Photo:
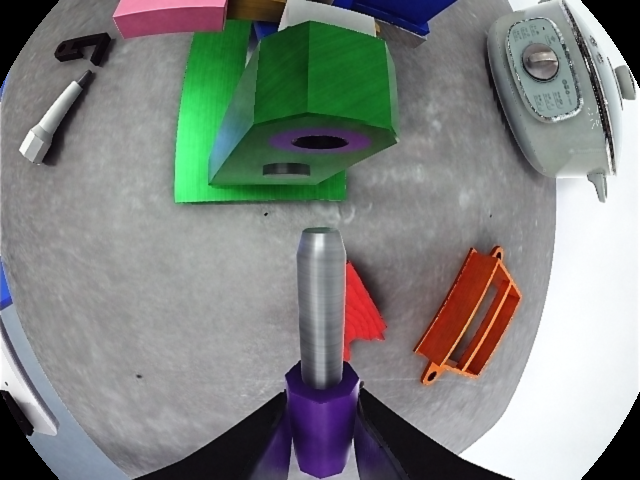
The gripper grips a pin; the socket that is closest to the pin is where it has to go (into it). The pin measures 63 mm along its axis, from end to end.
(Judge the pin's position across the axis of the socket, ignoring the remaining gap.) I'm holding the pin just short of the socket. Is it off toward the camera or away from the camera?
It's off toward the camera.

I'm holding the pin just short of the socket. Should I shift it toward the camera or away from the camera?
I should shift it away from the camera.
